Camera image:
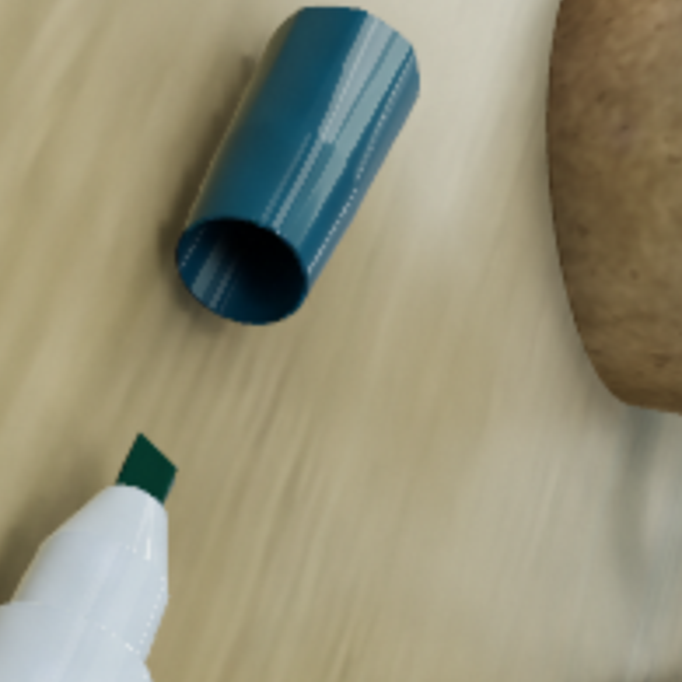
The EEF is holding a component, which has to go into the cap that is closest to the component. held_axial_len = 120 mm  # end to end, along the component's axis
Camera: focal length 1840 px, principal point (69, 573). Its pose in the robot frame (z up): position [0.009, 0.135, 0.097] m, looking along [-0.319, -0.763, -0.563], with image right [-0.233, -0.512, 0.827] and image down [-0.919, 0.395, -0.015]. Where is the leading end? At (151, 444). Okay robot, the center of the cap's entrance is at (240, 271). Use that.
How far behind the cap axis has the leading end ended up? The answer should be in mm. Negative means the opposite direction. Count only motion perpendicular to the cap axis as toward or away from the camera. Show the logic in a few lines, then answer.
Leading end at (151, 444), cap at (240, 271)
Gap along the axis ≈ 25.6 mm
Pushed straight in, it lands at (241, 266)
Its miss has a component of 4.4 px toward the viewer
Scale that way ≈ 7.47 px/mm
Offset = 4.4 / 7.47 = 0.6 mm
Answer: -0.6
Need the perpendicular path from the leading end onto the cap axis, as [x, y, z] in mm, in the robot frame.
[-0.5, -0.2, -0.3]
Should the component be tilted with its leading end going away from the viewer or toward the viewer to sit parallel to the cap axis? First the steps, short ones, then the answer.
If it were straight, the component would be seen about 50° from end-on
It's seen about 52° from end-on
Its rear end leans 52 - 50 = 2° away from the viewer, so its leading end points toward the viewer
Answer: Away
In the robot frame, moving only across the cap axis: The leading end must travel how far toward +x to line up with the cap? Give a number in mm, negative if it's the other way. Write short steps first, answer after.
Move to the right ≈ 0.2 mm, along [-0.62, -0.27, 0.73]
Move away from the viewer ≈ 0.6 mm, along [-0.68, -0.28, -0.68]
x: 0.2 × -0.62 + 0.6 × -0.68 = -0.5 mm
Answer: -0.5
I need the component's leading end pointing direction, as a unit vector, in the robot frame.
[0.44, -0.90, -0.01]
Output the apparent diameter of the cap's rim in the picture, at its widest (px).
131 px
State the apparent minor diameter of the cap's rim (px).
96 px
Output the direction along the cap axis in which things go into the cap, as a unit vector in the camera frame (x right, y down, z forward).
[0.37, -0.72, 0.58]
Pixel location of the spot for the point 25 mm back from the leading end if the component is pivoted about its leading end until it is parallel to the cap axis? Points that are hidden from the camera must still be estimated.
(46, 650)
